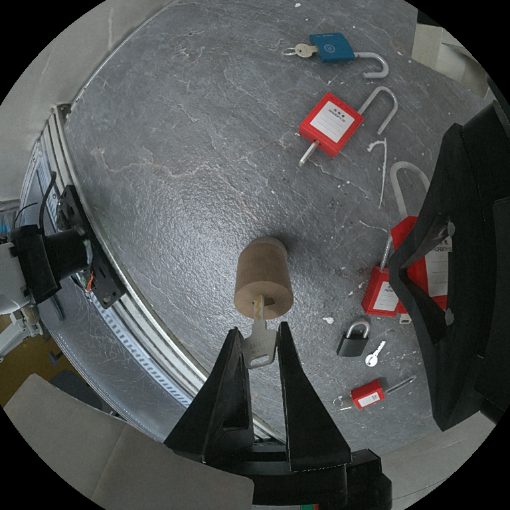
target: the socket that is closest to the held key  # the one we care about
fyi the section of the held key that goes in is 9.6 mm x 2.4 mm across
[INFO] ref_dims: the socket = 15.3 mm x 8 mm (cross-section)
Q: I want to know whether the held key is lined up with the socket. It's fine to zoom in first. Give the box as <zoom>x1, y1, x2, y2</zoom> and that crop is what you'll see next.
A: <zoom>200, 250, 300, 350</zoom>
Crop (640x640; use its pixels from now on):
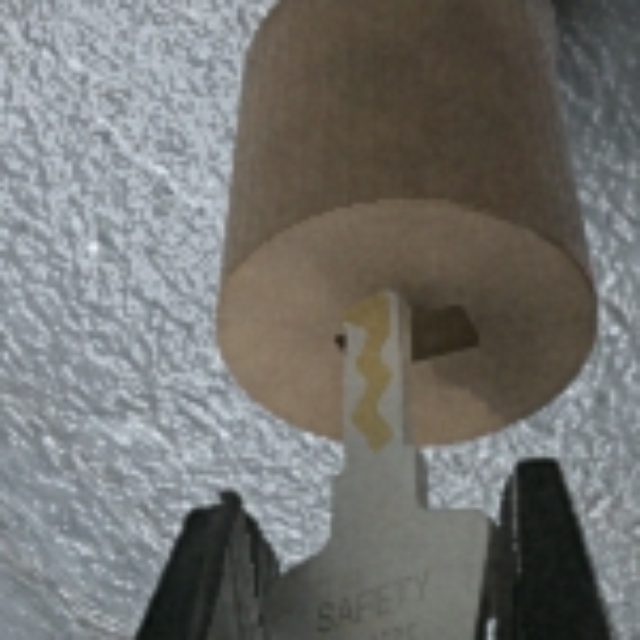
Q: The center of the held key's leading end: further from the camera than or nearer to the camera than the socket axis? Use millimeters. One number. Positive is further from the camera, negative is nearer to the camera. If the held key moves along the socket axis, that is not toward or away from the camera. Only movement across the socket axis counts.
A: -7.1
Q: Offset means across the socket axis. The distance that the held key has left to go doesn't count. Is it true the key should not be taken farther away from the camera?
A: No
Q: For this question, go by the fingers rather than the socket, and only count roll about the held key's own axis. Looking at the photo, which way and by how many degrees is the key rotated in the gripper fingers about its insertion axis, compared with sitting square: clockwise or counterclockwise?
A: counterclockwise, 17°
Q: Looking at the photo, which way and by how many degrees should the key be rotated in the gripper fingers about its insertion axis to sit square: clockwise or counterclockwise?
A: clockwise, 17°
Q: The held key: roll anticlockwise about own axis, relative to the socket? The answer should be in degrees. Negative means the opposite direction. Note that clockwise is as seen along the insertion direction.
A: 11
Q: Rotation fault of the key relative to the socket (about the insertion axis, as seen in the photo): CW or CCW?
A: CCW
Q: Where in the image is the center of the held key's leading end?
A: (375, 301)
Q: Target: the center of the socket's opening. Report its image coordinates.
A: (408, 341)
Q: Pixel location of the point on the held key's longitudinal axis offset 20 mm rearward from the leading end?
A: (376, 445)
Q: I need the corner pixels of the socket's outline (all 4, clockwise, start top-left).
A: (331, 336), (461, 302), (483, 345), (358, 377)
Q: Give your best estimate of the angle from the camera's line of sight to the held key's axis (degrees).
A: 46
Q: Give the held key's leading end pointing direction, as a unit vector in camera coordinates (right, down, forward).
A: [0.01, -0.56, 0.83]
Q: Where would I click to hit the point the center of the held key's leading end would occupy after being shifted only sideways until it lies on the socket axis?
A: (408, 341)
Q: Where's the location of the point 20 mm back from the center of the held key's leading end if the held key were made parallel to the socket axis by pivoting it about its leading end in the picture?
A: (377, 451)
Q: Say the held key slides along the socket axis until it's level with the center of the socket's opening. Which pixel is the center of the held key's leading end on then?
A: (375, 300)
